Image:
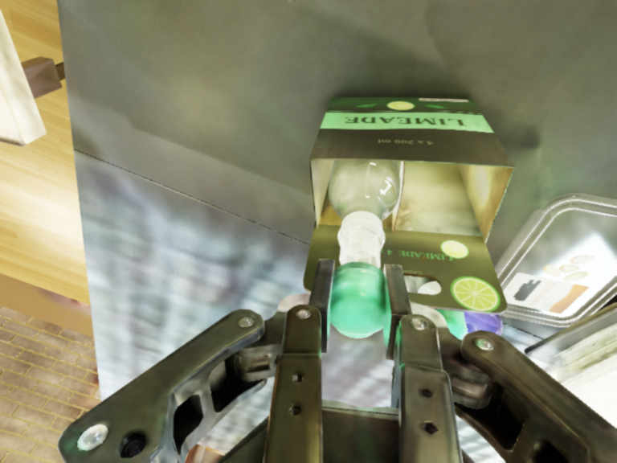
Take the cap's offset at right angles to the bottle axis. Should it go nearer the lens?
No

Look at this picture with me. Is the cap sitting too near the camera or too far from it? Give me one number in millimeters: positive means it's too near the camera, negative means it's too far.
+5.4 mm
